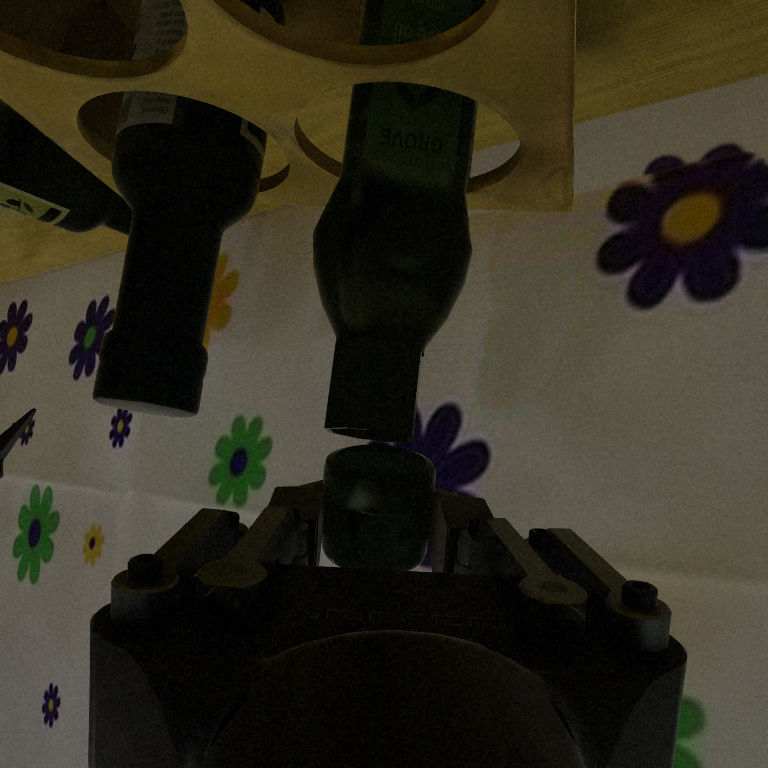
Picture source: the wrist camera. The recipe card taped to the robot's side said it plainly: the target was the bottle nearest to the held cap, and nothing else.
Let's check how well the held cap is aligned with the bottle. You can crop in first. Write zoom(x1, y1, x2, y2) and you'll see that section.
zoom(270, 400, 460, 590)
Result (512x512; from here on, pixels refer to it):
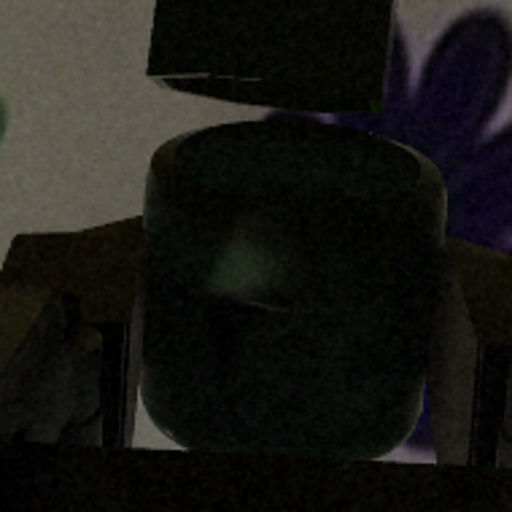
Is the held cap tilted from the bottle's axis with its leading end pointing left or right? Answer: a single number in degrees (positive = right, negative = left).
-3
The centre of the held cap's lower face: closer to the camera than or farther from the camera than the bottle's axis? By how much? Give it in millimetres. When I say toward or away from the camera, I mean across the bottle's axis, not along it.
Unclear from this view: probably between 3.0 mm closer and 8.0 mm farther. I'd look again from closer, or from another side.
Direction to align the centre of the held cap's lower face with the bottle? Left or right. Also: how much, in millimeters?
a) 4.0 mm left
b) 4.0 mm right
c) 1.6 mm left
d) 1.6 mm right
a
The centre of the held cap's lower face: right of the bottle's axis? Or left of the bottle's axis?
Right
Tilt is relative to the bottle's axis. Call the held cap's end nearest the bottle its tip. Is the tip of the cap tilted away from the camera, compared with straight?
No
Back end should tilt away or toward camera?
toward
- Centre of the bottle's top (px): (268, 94)
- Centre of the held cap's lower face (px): (298, 160)
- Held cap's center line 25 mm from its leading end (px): (282, 378)
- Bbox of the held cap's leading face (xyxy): [149, 112, 445, 216]
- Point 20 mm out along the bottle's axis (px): (244, 285)
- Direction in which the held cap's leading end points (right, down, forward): [0.07, -0.97, -0.25]
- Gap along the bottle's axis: 6.6 mm
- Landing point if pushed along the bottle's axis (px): (305, 98)
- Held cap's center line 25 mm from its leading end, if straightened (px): (269, 402)
